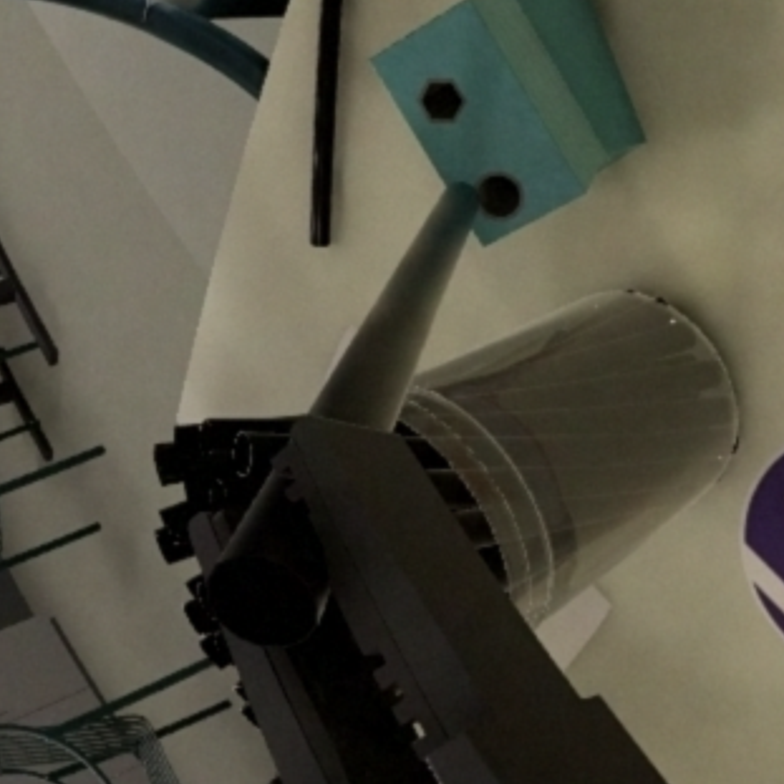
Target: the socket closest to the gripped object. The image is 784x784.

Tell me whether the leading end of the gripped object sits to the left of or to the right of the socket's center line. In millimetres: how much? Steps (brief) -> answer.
Leading end at (460, 200), socket at (498, 196)
Gap along the axis ≈ 19.4 mm
Pushed straight in, it lands at (477, 183)
Its miss has a component of 21.5 px to the left
Scale that way ≈ 3.13 px/mm
Offset = 21.5 / 3.13 = 6.9 mm
Answer: Left, 6.9 mm
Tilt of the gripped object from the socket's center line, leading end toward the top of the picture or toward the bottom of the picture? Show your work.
Leading end at (460, 200)
50 mm back along its center line: (439, 242)
If it were straight, that would be at (406, 258)
The difference has a component of 18.2 px toward the top of the picture
At about 3.88 px/mm, that's 18.2 / 3.88 = 4.7 mm
Its rear end leans asin(4.7 / 50) = 5° that way, so its leading end points toward the bottom of the picture
Answer: Down
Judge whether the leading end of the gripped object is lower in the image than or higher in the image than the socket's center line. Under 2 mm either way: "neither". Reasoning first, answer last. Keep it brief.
Leading end at (460, 200), socket at (498, 196)
Gap along the axis ≈ 19.4 mm
Pushed straight in, it lands at (477, 183)
Its miss has a component of 11.8 px toward the top of the picture
Scale that way ≈ 3.09 px/mm
Offset = 11.8 / 3.09 = 3.8 mm
Answer: Higher
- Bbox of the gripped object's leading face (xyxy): [441, 181, 479, 219]
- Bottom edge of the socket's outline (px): (498, 217)
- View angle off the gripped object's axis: 13 degrees
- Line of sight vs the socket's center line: 21 degrees
